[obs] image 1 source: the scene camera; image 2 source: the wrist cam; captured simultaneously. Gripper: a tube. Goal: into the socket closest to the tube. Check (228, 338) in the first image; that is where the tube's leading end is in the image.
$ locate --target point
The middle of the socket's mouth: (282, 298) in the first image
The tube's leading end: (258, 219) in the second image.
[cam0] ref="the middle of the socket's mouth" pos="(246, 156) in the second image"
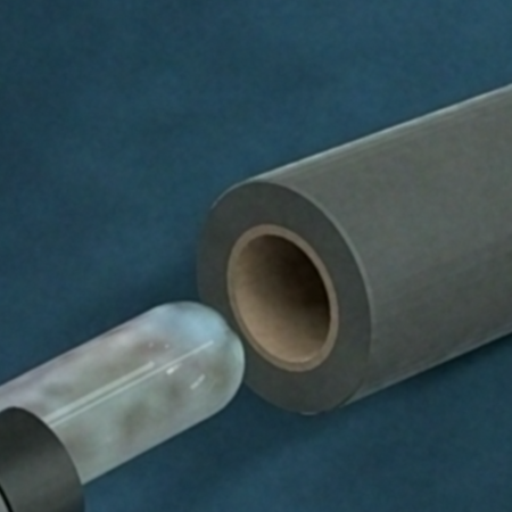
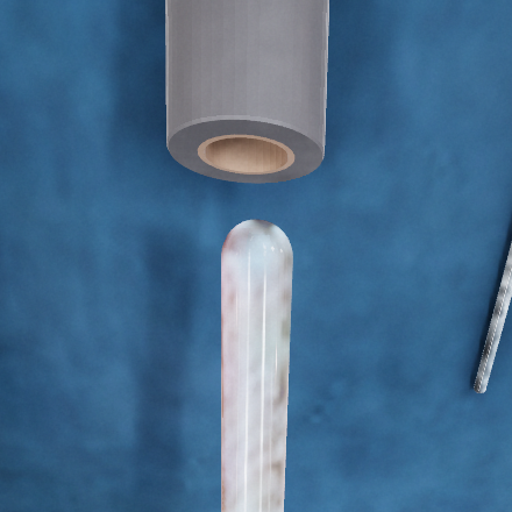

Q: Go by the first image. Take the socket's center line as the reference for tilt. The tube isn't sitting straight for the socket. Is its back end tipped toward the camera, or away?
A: Away

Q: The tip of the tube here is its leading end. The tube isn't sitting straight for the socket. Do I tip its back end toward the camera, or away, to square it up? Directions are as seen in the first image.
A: Toward

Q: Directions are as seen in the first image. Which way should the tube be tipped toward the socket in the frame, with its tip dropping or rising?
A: dropping

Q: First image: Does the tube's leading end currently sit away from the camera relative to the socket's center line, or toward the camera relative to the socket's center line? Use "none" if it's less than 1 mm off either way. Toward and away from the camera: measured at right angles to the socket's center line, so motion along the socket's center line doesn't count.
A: toward

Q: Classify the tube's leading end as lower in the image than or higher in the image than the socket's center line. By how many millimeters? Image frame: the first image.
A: 2.2 mm lower
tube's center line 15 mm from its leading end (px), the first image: (138, 384)
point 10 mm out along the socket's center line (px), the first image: (228, 319)
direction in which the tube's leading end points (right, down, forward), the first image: [0.69, -0.39, 0.60]
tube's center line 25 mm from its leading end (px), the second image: (255, 339)
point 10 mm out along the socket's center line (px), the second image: (245, 207)
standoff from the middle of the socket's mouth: 12.3 mm
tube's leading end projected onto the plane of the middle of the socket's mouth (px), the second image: (259, 157)
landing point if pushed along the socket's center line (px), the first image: (294, 311)
